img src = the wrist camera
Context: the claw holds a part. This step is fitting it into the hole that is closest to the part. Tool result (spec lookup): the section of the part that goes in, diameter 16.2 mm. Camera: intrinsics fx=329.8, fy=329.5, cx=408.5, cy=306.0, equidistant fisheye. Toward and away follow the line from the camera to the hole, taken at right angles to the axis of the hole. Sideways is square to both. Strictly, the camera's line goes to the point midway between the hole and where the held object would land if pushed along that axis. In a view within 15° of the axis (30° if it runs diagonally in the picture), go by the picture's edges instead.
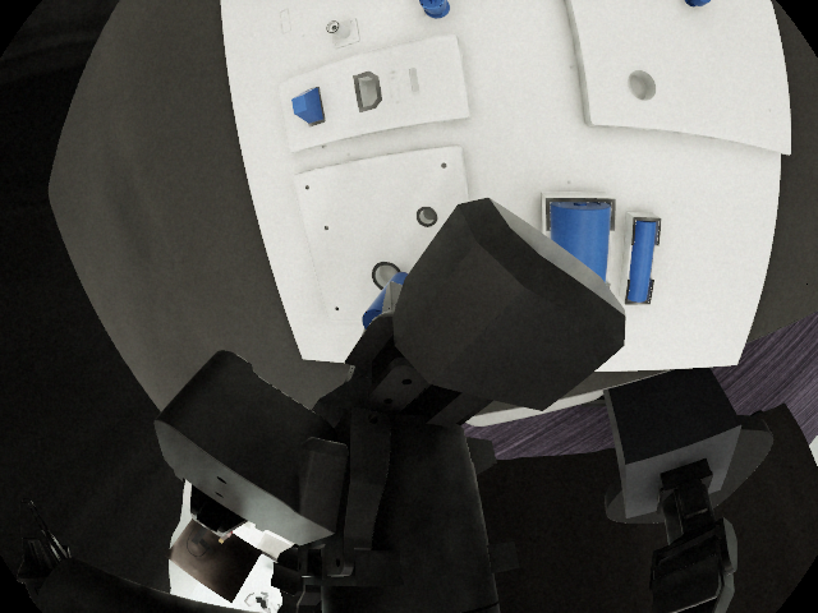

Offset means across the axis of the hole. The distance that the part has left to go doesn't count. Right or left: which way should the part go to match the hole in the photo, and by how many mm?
Left, 10.4 mm

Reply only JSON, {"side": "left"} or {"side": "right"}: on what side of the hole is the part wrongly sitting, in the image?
{"side": "right"}
